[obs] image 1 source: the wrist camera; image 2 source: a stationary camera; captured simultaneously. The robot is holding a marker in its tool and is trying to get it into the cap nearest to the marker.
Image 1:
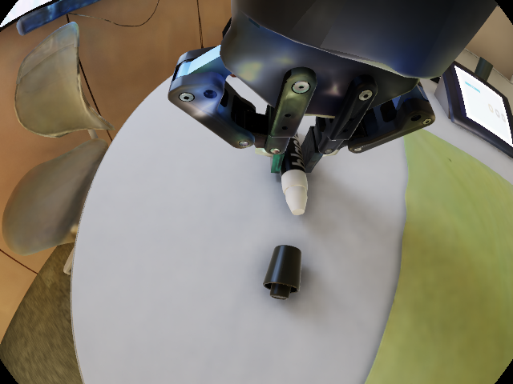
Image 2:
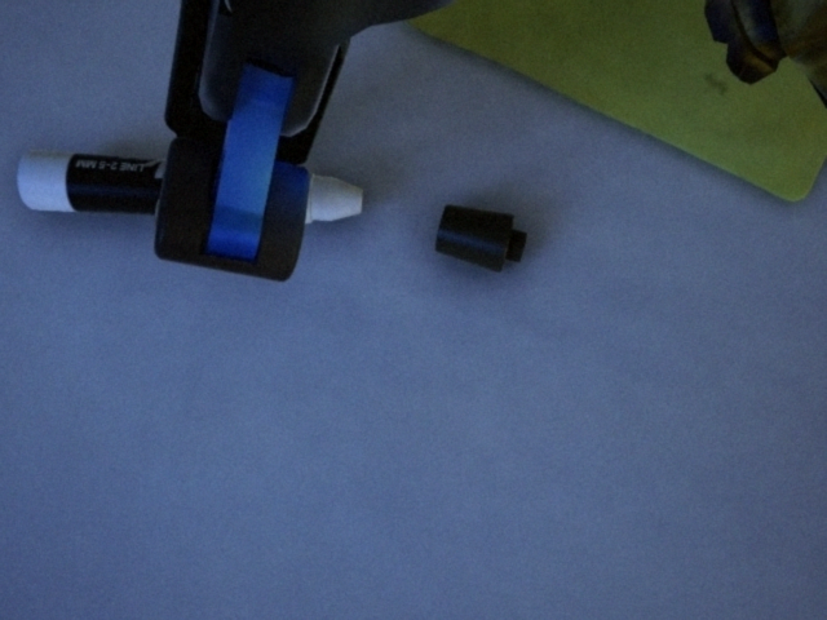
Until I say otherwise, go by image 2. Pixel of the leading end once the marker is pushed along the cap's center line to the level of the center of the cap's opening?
(443, 220)
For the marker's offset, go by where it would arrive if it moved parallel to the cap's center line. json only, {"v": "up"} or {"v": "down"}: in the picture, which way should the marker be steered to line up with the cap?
{"v": "down"}
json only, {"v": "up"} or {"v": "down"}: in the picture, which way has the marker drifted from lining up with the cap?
{"v": "up"}
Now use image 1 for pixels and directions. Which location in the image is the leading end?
(298, 212)
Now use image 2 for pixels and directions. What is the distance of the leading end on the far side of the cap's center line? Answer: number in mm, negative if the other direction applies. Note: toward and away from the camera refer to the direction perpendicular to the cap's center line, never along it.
0.9
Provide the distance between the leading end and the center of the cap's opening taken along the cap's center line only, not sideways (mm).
28.0
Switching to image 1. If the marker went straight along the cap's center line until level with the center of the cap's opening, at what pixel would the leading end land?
(292, 251)
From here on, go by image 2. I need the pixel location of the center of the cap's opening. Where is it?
(441, 228)
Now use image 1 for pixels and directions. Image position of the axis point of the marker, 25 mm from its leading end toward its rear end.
(294, 181)
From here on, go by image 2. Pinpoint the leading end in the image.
(361, 201)
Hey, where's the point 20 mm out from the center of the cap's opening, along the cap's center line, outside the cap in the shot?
(382, 214)
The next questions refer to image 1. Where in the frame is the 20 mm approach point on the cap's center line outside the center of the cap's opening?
(292, 222)
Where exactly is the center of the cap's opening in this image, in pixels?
(287, 251)
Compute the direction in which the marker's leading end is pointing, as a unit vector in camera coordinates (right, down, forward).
[0.00, 0.81, -0.58]
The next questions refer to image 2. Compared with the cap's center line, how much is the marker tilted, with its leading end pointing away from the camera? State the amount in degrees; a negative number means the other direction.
9.4
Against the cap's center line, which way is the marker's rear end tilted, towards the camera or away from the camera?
towards
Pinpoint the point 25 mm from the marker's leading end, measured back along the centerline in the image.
(285, 196)
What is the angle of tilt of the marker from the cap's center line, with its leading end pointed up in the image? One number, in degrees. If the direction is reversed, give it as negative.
9.7
